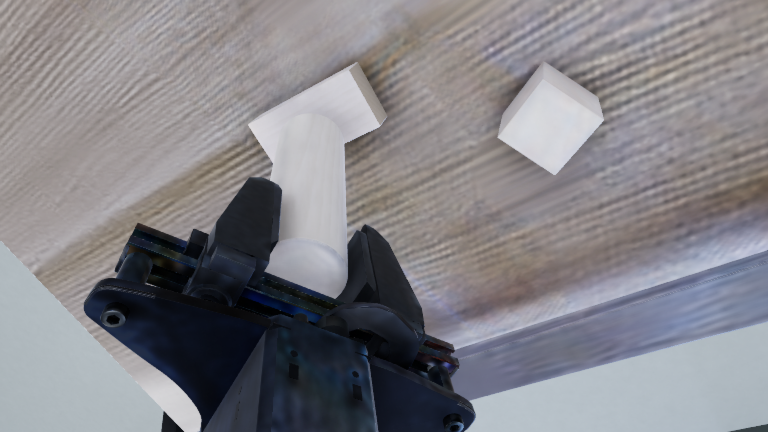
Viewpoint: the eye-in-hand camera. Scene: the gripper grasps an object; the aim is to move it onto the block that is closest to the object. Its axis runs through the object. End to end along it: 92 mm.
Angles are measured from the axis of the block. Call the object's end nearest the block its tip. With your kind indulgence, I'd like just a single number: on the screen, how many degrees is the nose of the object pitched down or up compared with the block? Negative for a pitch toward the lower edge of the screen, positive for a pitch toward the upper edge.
+5°

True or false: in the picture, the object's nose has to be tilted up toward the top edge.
False

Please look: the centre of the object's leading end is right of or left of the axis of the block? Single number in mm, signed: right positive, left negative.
+5.1

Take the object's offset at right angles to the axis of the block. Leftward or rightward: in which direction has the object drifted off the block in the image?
Rightward

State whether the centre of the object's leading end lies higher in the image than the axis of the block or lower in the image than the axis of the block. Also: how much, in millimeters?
lower, 3.0 mm

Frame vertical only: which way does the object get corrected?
Toward the top
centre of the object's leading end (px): (311, 143)
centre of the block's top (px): (311, 125)
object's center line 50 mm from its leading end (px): (306, 204)
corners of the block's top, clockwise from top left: (247, 124), (348, 69), (380, 126), (279, 174)
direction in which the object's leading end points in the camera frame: [-0.07, -0.56, 0.82]
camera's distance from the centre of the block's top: 26.8 cm
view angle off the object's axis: 27°

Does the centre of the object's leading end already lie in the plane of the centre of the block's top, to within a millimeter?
no
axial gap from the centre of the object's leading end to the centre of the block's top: 14.5 mm
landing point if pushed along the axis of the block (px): (322, 132)
